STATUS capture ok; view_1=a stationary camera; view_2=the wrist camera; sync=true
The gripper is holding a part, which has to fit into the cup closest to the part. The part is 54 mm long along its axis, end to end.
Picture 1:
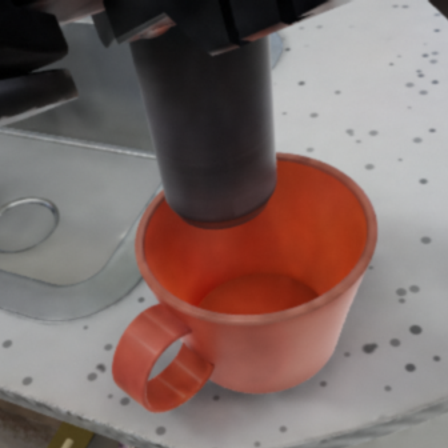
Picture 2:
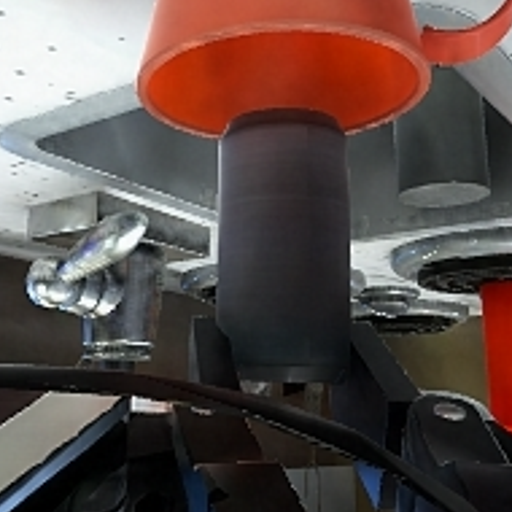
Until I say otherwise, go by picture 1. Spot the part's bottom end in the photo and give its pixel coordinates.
(222,198)
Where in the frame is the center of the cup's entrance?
(252,227)
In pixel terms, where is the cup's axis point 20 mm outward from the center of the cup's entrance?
(247,155)
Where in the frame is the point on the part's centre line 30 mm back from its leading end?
(205,77)
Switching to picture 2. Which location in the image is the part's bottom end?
(282,125)
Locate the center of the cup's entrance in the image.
(279,95)
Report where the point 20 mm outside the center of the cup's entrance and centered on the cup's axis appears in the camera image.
(281,190)
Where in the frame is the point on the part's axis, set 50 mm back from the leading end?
(283,361)
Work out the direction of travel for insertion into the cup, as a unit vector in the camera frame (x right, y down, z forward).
[0.02, -0.97, 0.25]
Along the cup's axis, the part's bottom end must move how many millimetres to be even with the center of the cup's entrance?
2.2 mm
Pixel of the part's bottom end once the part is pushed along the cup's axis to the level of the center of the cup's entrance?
(282,116)
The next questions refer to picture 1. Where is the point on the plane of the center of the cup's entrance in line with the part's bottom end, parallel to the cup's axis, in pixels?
(222,204)
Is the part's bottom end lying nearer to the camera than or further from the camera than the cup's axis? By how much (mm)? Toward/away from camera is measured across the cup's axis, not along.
Further, 9.3 mm
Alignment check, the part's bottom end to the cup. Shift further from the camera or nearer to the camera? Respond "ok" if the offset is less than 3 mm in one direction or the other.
Nearer
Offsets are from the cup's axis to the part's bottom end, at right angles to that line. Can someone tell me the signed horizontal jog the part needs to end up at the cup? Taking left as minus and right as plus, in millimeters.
+6.6 mm
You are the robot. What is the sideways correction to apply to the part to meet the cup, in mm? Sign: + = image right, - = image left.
+6.6 mm
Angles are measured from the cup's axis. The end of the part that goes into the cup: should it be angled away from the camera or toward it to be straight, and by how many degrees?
Away from the camera, 2.9°
